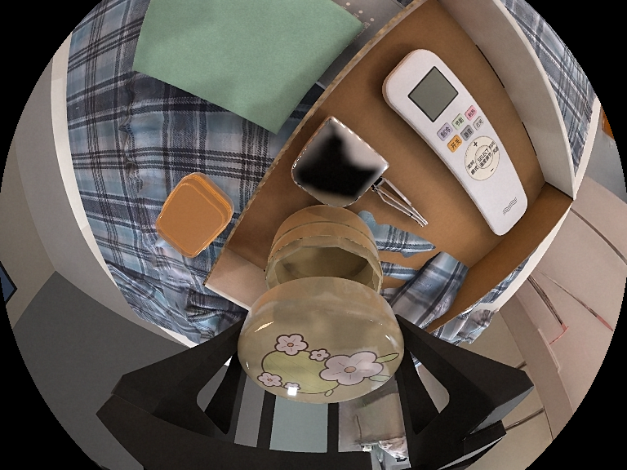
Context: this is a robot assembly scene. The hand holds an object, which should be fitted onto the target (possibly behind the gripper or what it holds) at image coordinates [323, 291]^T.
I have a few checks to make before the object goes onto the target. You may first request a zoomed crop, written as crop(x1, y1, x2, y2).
crop(210, 200, 430, 420)
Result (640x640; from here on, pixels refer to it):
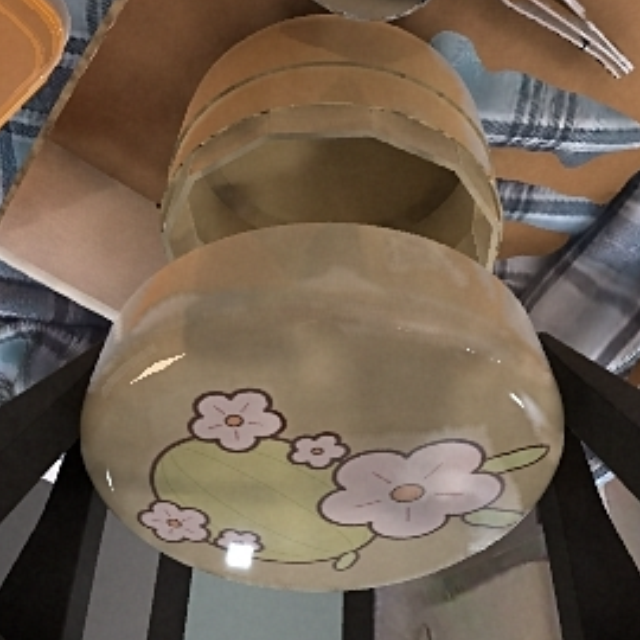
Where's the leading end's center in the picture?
(322, 408)
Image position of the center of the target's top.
(330, 266)
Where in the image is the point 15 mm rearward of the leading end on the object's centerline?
(322, 478)
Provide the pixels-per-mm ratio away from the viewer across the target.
3.3
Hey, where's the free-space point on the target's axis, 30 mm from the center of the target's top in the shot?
(329, 395)
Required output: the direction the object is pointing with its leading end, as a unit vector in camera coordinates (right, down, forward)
[0.02, -0.35, 0.94]
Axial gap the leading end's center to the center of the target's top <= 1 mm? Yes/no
No
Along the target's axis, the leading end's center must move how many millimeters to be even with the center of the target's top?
32.2 mm
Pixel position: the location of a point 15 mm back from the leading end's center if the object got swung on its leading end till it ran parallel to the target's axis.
(319, 488)
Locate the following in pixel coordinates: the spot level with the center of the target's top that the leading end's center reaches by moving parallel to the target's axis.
(325, 268)
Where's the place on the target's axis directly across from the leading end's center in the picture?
(329, 406)
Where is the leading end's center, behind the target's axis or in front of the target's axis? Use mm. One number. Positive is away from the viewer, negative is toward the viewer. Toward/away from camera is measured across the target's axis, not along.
0.7
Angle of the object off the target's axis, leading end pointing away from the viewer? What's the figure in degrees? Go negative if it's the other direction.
14
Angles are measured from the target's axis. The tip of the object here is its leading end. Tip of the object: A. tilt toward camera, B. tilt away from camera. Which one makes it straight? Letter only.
A
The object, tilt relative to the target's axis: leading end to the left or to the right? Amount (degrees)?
1° left
